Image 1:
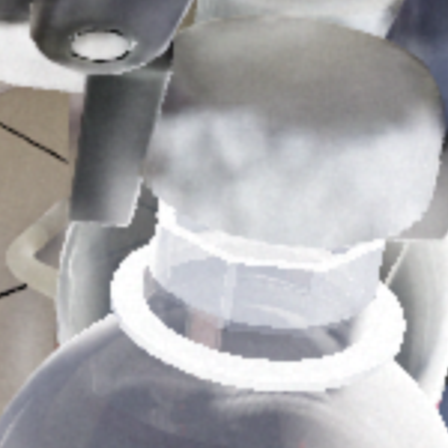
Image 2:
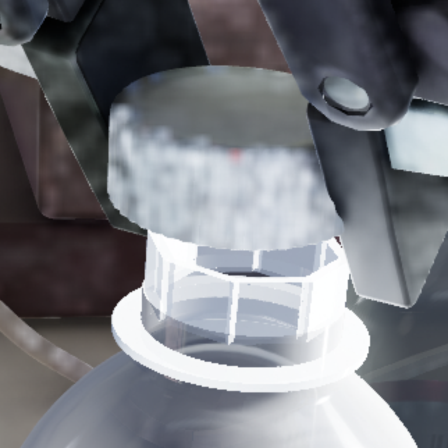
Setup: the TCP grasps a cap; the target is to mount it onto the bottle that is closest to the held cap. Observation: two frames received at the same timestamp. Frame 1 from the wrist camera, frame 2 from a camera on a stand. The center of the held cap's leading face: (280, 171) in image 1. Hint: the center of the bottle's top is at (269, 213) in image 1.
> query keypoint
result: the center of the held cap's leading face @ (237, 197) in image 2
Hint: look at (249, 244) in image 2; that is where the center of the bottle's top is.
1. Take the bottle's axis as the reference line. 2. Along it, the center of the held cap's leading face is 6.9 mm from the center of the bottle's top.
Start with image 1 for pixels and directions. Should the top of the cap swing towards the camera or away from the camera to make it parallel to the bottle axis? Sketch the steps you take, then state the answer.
If it were straight, the cap would be seen about 65° from end-on
It's seen about 61° from end-on
Its top leans 65 - 61 = 4° towards the camera, so its leading end points away from the camera
Answer: Away
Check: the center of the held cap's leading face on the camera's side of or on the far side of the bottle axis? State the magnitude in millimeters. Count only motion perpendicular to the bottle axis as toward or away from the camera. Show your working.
Image 1: leading end at (280, 171), bottle at (269, 213)
Image 2: leading end at (237, 197), bottle at (249, 244)
Let g be the gap along the axis, d the offset away from image 1's camera, and s the offset to the right in image 1
s ≈ 0.4 mm
In image 1 it looks 4.5 mm out along the axis: 0.89 g + 0.45 d = 4.5
In image 2 it looks -1.9 mm across the axis (right is positive): 0.6 d + 0.8 s = -1.9
Solving: g = 6.9 mm, d = -3.7 mm
Answer: Camera's side, 3.7 mm
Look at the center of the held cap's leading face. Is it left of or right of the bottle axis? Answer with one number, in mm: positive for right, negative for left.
+0.4
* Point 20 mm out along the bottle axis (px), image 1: (297, 37)
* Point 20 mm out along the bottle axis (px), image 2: (264, 81)
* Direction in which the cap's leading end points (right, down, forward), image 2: [-0.10, 0.85, 0.51]
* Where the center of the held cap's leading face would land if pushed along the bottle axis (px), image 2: (232, 252)
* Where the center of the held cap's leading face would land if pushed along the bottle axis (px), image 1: (271, 230)
